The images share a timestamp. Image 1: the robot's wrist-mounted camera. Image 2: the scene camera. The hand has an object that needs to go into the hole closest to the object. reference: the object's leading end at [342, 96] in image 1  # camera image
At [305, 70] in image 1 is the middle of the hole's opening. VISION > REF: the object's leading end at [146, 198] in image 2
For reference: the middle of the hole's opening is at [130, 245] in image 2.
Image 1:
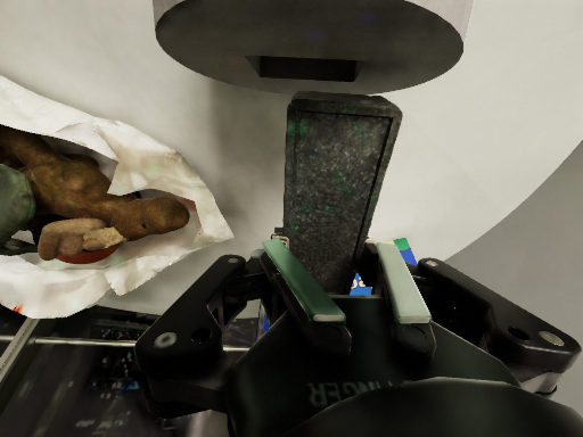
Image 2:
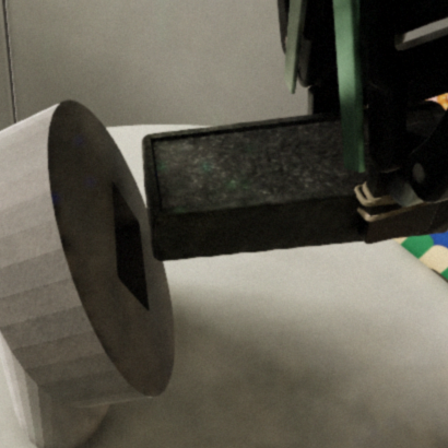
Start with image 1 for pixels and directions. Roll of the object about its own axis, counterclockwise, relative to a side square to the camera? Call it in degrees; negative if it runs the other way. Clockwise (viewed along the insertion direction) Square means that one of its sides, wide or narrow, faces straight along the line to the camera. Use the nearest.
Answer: -6
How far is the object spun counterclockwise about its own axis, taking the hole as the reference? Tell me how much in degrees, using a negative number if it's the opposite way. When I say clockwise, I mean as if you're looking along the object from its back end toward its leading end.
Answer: 0
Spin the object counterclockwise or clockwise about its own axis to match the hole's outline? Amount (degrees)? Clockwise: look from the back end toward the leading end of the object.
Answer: 0 deg
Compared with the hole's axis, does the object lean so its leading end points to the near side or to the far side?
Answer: Near side
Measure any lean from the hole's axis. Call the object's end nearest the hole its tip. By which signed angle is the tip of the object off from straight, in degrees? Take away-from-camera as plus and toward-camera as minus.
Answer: -18°
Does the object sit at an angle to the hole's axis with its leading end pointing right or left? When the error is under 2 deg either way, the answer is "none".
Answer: none
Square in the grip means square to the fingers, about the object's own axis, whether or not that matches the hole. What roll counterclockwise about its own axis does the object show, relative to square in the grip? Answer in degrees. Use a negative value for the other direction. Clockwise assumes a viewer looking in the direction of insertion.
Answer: +8
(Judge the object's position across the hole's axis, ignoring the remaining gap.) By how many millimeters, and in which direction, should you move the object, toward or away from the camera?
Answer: 4.9 mm away from the camera
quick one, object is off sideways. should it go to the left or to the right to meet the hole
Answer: to the left
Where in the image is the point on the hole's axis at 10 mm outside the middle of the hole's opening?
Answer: [304, 93]
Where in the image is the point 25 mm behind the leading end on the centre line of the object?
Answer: [334, 150]
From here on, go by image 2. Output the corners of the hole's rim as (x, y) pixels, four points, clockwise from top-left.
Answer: [111, 178], [139, 222], [149, 312], [117, 277]
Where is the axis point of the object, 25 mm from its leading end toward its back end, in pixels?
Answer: [203, 192]
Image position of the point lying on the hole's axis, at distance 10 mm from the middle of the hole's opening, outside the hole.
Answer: [152, 238]
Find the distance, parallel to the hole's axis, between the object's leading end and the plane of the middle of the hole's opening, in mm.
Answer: 11.3 mm
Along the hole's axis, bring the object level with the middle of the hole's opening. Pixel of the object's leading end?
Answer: [122, 206]
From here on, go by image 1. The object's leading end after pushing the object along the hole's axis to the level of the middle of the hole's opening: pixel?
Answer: [346, 68]
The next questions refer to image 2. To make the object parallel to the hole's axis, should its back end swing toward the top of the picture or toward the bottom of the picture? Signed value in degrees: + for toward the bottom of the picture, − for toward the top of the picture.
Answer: -12
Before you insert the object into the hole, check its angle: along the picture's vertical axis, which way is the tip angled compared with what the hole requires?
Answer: Up
